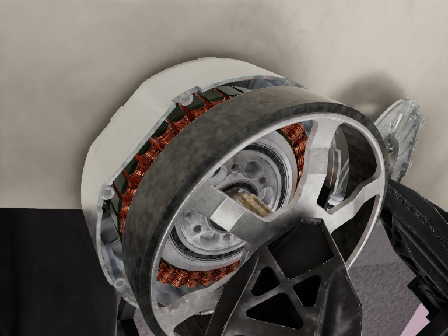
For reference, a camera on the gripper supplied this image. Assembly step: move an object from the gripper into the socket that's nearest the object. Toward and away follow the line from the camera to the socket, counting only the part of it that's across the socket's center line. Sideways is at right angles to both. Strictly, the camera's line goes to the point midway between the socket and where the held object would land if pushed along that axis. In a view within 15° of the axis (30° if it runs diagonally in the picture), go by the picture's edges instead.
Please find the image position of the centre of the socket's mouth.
(233, 207)

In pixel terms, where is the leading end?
(237, 199)

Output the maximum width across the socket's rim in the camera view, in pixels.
42 px

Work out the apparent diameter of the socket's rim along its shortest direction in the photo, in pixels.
30 px

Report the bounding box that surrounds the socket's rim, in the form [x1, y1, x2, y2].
[214, 188, 251, 225]

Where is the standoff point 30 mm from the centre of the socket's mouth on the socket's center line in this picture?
(285, 261)

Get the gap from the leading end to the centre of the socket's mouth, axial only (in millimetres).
2 mm

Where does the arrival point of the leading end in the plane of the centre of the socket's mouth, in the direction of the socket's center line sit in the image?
(234, 197)

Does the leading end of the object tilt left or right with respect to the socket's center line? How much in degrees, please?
left, 0.2°

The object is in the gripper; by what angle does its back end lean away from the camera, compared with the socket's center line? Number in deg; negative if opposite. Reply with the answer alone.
0.8

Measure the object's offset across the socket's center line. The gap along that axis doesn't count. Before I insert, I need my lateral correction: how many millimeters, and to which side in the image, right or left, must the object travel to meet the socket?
3 mm, left

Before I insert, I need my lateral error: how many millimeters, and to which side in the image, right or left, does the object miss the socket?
3 mm, right

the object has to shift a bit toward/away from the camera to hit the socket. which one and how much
away, 3 mm

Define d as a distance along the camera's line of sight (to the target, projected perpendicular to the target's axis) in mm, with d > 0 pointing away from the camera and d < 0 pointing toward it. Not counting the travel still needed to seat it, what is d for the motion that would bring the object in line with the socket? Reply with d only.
3
